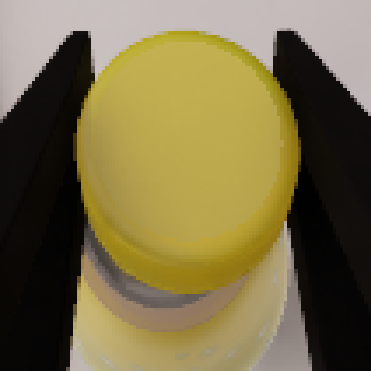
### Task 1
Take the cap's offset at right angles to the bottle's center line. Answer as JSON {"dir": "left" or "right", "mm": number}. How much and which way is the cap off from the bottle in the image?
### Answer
{"dir": "right", "mm": 3}

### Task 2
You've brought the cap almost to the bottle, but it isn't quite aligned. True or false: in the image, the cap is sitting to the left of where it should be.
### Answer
False

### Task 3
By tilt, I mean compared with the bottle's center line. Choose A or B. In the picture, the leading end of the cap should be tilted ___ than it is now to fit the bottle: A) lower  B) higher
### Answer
B

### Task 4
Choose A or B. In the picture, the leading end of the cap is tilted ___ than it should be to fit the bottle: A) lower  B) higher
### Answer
A

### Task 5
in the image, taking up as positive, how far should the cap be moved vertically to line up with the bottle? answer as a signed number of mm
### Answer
-3 mm

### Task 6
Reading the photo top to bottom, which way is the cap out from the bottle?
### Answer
Toward the top

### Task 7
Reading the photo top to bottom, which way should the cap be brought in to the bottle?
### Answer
Toward the bottom
